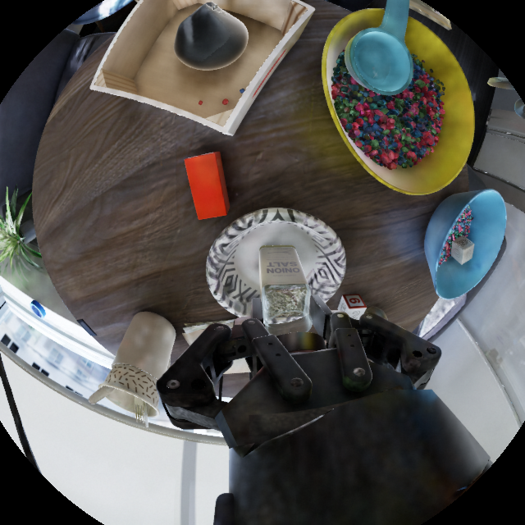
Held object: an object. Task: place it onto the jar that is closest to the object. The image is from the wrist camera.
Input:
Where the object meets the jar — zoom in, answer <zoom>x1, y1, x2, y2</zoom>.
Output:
<zoom>220, 260, 360, 400</zoom>
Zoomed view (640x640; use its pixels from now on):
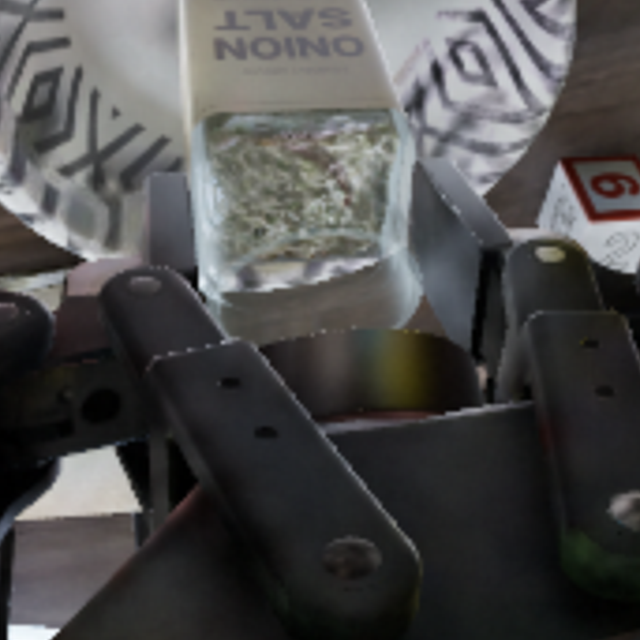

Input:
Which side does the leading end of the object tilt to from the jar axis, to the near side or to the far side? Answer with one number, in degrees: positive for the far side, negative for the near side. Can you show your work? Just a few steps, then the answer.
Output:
Leading end at (332, 397)
10 mm back along its center line: (339, 458)
If it were straight, that would be at (342, 452)
The difference has a component of 5.5 px to the far side
At about 3.36 px/mm, that's 5.5 / 3.36 = 1.6 mm
Its rear end leans asin(1.6 / 10) = 9° that way, so its leading end points to the near side
Answer: -9

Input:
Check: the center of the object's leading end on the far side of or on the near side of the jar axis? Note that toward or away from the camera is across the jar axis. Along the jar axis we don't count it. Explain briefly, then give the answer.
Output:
Leading end at (332, 397), jar at (316, 303)
Gap along the axis ≈ 27.8 mm
Pushed straight on, it lands at (308, 264)
Its miss has a component of 40.1 px to the near side
Scale that way ≈ 3.69 px/mm
Offset = 40.1 / 3.69 = 10.9 mm
Answer: Near side

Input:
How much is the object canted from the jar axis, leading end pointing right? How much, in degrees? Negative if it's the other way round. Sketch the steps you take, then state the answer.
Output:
Leading end at (332, 397)
10 mm back along its center line: (339, 458)
If it were straight, that would be at (342, 452)
The difference has a component of 3.1 px left
At about 6.97 px/mm, that's 3.1 / 6.97 = 0.4 mm
Its rear end leans asin(0.4 / 10) = 2° that way, so its leading end points right
Answer: +2
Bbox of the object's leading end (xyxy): [185, 327, 476, 451]
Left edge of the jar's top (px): (209, 322)
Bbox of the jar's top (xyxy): [209, 229, 423, 366]
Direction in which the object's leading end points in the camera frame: [-0.04, -0.67, 0.74]
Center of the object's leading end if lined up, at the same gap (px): (340, 433)
